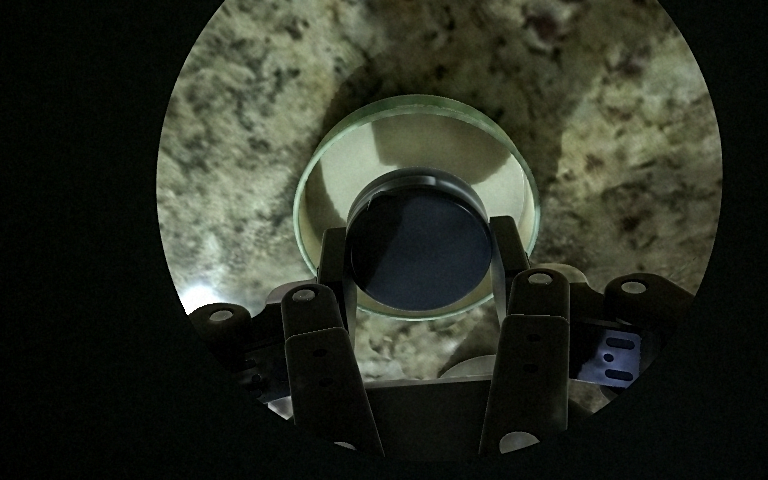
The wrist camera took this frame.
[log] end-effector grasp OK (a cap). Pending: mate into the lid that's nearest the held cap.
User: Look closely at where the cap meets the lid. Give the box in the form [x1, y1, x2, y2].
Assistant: [230, 0, 630, 400]
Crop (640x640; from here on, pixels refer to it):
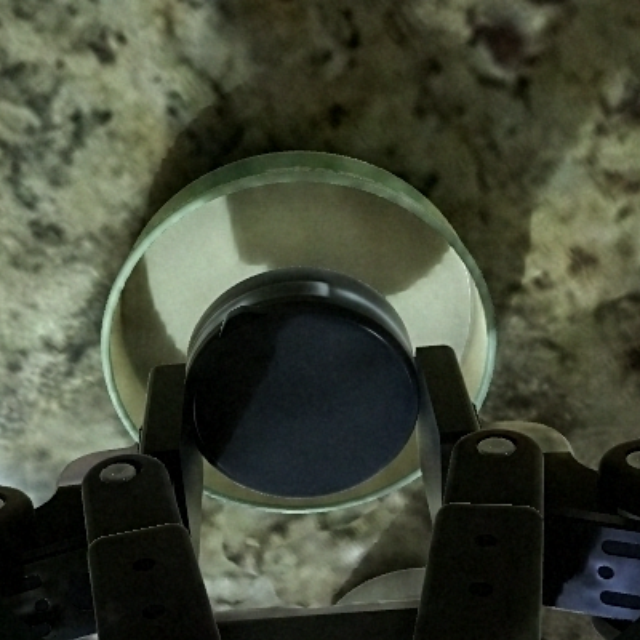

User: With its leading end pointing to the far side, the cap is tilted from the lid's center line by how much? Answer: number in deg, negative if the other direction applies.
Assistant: -1

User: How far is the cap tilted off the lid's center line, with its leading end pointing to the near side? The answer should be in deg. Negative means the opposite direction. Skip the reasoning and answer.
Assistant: 1

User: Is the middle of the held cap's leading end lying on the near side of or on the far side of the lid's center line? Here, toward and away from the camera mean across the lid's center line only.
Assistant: Near side

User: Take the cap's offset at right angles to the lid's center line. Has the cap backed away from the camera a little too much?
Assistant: No

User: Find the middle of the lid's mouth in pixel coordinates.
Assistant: [297, 360]

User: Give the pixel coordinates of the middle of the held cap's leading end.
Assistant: [299, 365]

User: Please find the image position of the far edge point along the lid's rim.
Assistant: [304, 508]

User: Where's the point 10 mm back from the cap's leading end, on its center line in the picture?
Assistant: [300, 397]

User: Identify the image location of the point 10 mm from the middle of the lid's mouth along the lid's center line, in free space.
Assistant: [299, 388]

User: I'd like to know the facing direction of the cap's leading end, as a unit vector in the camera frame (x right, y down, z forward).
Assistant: [0.01, -0.55, 0.83]

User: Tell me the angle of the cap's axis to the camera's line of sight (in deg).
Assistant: 32°

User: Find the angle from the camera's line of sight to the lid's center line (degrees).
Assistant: 31°

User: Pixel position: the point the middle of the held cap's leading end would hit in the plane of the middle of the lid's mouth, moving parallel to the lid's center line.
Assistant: [298, 342]
